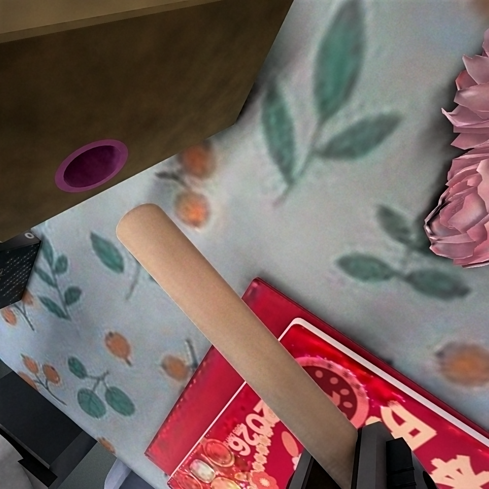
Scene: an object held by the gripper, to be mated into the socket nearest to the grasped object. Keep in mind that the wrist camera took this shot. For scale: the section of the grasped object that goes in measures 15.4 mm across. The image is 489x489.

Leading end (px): (131, 212)
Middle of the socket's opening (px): (94, 167)
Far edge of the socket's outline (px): (104, 179)
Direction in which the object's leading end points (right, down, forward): [-0.66, -0.75, -0.02]
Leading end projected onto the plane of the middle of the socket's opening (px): (88, 161)
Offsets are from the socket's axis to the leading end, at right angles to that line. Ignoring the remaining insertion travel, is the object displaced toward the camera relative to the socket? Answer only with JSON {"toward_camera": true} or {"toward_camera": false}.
{"toward_camera": true}
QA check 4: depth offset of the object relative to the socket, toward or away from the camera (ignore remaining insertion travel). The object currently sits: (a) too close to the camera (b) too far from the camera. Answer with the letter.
a
